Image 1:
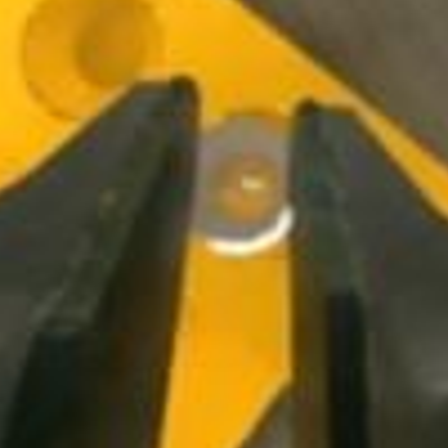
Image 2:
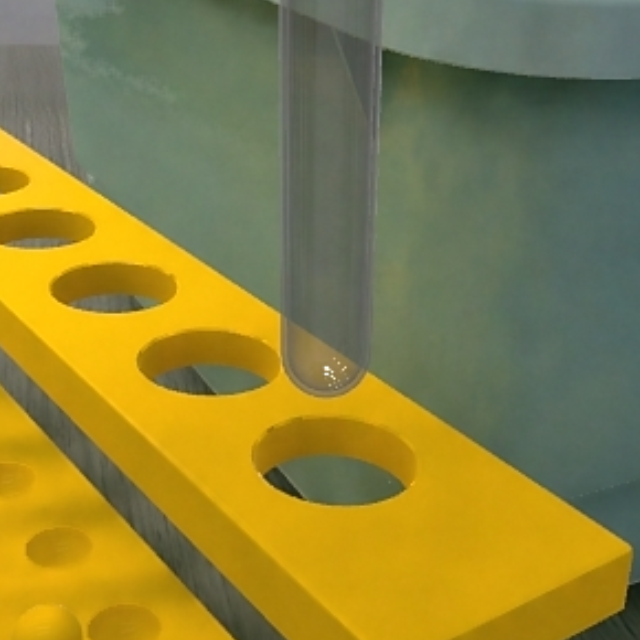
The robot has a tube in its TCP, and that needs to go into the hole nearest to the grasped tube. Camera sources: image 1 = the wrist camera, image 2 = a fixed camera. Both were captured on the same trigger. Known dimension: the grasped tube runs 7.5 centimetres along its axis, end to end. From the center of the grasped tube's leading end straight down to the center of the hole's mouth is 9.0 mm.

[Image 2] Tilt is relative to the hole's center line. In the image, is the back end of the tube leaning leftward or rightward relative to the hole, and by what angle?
Leftward, 3°

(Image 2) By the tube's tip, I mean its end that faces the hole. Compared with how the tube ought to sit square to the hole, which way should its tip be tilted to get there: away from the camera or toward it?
Away from the camera

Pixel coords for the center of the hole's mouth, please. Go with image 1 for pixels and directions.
(259, 182)

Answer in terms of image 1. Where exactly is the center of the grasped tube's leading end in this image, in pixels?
(248, 187)

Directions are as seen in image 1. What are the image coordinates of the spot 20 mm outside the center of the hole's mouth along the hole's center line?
(269, 195)

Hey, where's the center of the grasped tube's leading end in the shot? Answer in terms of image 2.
(325, 394)

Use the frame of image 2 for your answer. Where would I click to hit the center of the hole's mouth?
(336, 456)

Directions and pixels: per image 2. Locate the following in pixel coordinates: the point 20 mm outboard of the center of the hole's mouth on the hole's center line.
(347, 320)

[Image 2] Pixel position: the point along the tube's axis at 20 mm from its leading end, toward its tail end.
(327, 244)

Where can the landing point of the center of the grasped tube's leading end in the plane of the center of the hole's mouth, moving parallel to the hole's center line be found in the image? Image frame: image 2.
(321, 453)

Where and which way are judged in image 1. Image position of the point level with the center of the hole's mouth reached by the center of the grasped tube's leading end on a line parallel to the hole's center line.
(245, 182)
